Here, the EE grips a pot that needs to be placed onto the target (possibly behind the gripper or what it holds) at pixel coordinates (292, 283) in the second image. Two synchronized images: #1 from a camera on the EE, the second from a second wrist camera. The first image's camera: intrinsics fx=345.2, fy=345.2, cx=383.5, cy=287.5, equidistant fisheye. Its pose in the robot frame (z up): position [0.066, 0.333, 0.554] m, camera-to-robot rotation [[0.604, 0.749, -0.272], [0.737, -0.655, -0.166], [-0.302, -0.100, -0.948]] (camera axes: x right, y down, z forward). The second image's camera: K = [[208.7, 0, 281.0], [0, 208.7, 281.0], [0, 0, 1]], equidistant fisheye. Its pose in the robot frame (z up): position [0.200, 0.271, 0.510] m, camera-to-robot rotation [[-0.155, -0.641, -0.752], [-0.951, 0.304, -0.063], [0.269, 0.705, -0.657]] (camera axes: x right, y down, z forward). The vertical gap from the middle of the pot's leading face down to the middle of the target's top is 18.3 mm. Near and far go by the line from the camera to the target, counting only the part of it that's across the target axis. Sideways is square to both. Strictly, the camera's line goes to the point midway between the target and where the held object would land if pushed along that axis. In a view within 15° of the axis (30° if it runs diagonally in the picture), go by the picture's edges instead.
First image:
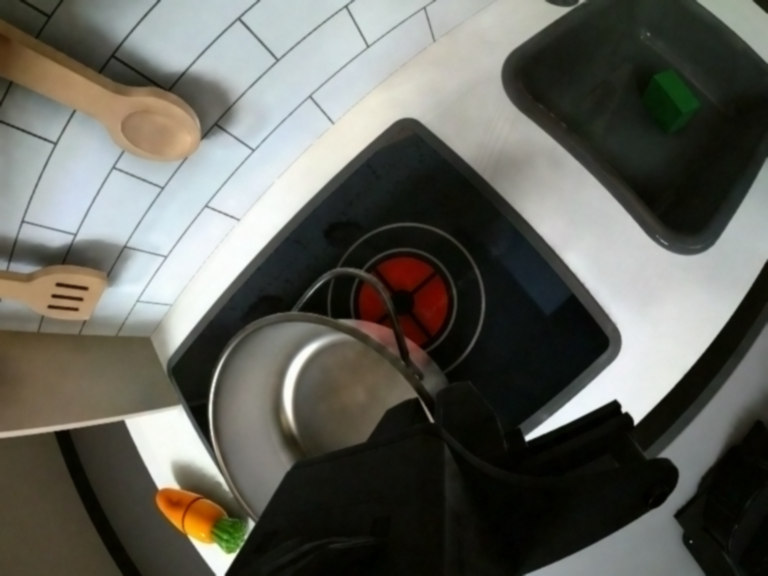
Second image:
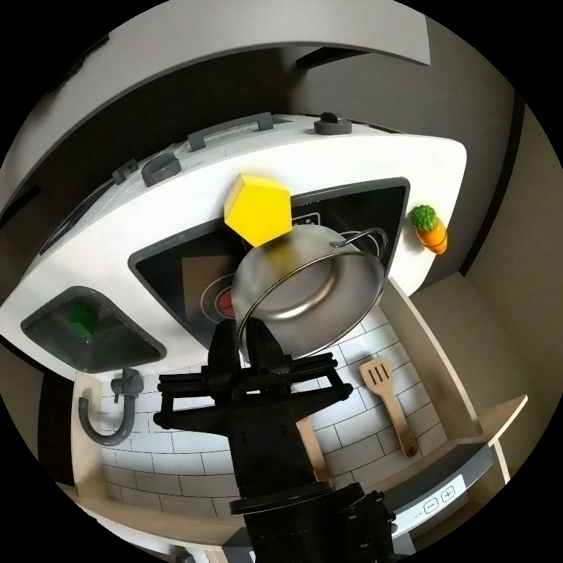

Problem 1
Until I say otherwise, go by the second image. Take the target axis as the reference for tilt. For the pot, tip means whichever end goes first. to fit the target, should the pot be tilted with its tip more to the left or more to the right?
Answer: right
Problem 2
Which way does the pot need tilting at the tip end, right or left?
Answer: Right
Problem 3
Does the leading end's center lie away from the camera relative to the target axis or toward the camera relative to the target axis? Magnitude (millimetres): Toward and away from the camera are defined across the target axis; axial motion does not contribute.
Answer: toward, 33.8 mm
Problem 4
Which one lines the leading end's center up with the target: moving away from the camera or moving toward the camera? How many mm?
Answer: away, 33.8 mm
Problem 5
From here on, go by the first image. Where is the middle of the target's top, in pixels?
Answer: (335, 370)
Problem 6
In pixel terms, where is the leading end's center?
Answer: (362, 421)
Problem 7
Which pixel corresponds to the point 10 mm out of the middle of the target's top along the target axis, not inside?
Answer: (327, 372)
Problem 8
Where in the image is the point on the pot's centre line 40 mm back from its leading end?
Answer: (321, 451)
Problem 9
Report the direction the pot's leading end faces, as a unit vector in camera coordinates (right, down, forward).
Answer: [0.38, 0.00, 0.92]
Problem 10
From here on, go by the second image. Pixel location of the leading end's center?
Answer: (290, 275)
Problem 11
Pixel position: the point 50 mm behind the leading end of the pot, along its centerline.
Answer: (317, 318)
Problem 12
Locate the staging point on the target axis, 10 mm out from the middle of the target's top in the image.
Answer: (295, 290)
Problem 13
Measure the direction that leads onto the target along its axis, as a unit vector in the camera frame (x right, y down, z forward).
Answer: [-0.27, -0.70, 0.66]
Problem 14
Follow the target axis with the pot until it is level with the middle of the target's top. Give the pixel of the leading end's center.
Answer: (284, 262)
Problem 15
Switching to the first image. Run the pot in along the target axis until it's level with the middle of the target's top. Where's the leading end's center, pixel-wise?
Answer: (374, 413)
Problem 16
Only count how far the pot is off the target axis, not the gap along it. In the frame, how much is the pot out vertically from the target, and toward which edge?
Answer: 32.1 mm, toward the bottom edge
